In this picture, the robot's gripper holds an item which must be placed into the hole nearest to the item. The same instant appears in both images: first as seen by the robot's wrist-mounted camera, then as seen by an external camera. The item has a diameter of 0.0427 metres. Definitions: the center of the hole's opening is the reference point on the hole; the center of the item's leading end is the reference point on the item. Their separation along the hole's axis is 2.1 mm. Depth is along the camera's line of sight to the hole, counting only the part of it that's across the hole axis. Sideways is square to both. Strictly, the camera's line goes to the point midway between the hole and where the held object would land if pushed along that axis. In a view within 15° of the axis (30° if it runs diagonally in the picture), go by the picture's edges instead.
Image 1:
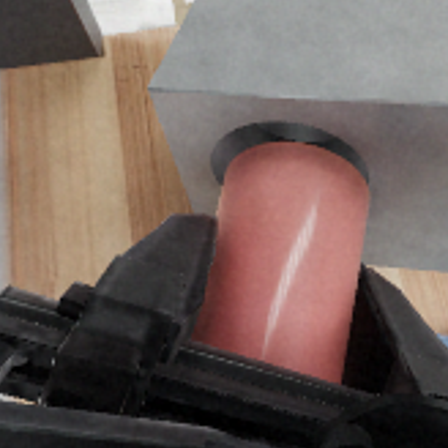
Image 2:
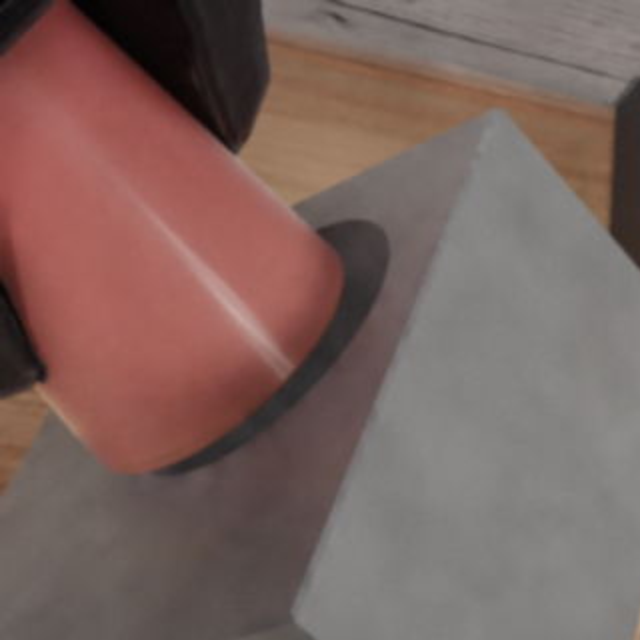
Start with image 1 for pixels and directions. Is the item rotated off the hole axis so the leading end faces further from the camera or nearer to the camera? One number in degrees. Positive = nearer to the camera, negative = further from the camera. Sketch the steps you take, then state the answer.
If it were straight, the item would be seen about 56° from end-on
It's seen about 53° from end-on
Its back end leans 56 - 53 = 3° nearer to the camera, so its leading end points further from the camera
Answer: -3
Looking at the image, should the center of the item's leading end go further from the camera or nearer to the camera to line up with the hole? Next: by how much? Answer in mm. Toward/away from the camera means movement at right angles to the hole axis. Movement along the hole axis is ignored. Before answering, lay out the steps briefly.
Image 1: leading end at [296, 192], hole at [289, 175]
Image 2: leading end at [218, 354], hole at [259, 343]
Let g be the gap along the axis, d the offset away from image 1's camera, and s the offset to the right in image 1
s ≈ 2.9 mm
In image 1 it looks 4.3 mm out along the axis: 0.82 g + 0.58 d - 0.01 s = 4.3
In image 2 it looks 5.0 mm across the axis (down is positive): 0.55 d + 0.84 s = 5.0
Solving: g = 2.0 mm, d = 4.7 mm
Answer: Nearer, 4.7 mm
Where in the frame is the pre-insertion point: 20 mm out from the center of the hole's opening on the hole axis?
[277, 239]
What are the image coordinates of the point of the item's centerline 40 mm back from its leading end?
[269, 335]
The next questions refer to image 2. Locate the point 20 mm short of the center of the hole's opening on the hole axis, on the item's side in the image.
[155, 243]
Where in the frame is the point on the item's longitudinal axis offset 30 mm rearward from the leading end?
[67, 197]
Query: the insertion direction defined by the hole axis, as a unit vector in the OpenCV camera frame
[0.57, 0.63, 0.52]
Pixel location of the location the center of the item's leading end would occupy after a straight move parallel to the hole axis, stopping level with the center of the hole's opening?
[228, 364]
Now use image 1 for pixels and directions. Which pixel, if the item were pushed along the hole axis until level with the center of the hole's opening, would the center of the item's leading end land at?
[297, 186]
